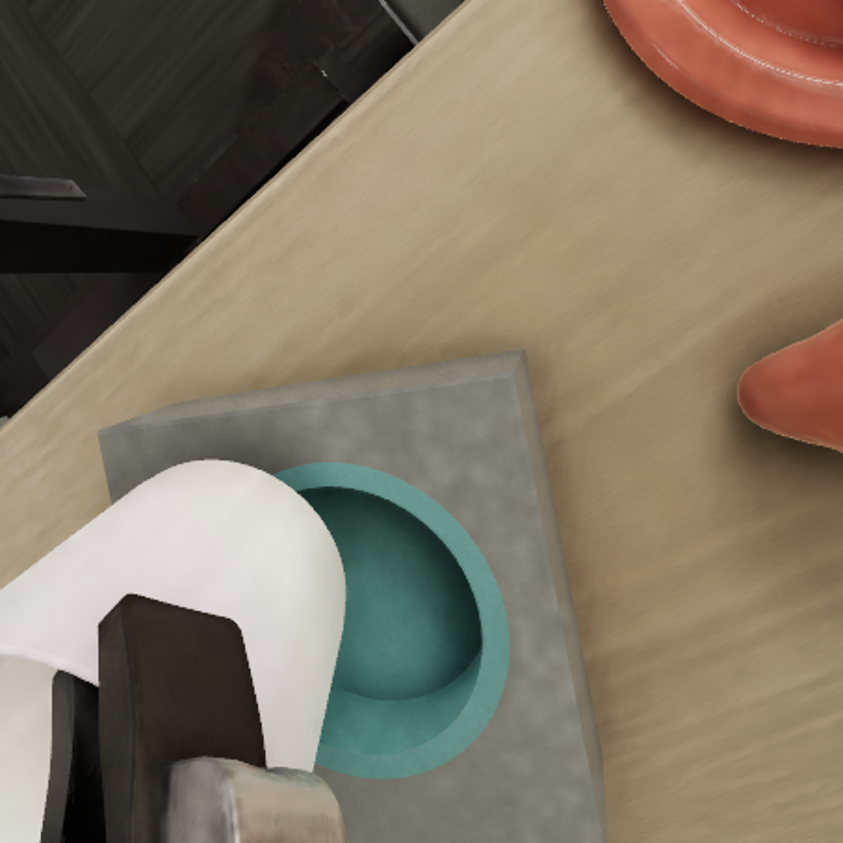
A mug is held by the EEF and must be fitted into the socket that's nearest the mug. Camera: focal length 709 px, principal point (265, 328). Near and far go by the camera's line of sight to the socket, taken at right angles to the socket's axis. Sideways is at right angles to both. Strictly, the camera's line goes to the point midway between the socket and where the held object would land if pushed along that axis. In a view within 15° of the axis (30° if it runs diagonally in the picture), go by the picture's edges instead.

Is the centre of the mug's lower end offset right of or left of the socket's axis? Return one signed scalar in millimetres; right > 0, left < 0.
-29

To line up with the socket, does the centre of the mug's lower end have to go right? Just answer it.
yes

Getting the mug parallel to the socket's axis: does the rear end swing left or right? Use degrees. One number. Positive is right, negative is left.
-10

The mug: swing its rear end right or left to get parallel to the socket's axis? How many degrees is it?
10° left

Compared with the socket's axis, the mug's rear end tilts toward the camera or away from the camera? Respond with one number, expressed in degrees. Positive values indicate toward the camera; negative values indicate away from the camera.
-1
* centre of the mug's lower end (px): (225, 577)
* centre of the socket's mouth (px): (343, 621)
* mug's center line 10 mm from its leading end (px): (212, 598)
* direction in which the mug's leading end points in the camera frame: [0.27, -0.20, 0.94]
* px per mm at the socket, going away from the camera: 3.5
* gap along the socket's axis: 7 mm
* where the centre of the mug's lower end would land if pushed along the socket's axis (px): (236, 566)
